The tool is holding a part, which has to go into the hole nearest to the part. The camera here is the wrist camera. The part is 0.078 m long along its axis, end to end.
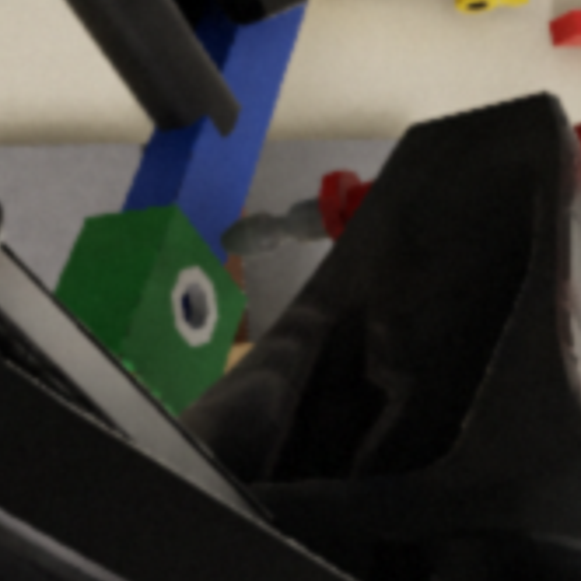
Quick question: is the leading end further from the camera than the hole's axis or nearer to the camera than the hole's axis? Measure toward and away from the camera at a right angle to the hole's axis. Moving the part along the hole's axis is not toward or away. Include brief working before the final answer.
Leading end at (224, 243), hole at (194, 306)
Gap along the axis ≈ 3.2 mm
Pushed straight in, it lands at (206, 245)
Its miss has a component of 17.6 px further from the camera
Scale that way ≈ 3.74 px/mm
Offset = 17.6 / 3.74 = 4.7 mm
=> further

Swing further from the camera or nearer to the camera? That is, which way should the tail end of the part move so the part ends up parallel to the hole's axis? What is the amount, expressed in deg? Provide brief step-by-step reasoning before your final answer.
Leading end at (224, 243)
10 mm back along its center line: (284, 227)
If it were straight, that would be at (284, 236)
The difference has a component of 0.9 px further from the camera
At about 3.42 px/mm, that's 0.9 / 3.42 = 0.3 mm
Its tail end leans asin(0.3 / 10) = 2° that way, so its leading end points nearer to the camera
=> nearer, 2°

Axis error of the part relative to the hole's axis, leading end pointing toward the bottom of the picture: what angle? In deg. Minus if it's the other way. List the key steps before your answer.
Leading end at (224, 243)
10 mm back along its center line: (284, 227)
If it were straight, that would be at (284, 236)
The difference has a component of 9.0 px toward the top of the picture
At about 7.08 px/mm, that's 9.0 / 7.08 = 1.3 mm
Its tail end leans asin(1.3 / 10) = 7° that way, so its leading end points toward the bottom of the picture
=> 7

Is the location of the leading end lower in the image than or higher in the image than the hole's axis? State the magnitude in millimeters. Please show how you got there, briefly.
Leading end at (224, 243), hole at (194, 306)
Gap along the axis ≈ 3.2 mm
Pushed straight in, it lands at (206, 245)
Its miss has a component of 59.2 px toward the top of the picture
Scale that way ≈ 6.91 px/mm
Offset = 59.2 / 6.91 = 8.6 mm
=> higher, 8.6 mm
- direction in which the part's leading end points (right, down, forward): [-0.84, 0.23, 0.49]
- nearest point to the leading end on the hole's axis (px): (213, 304)
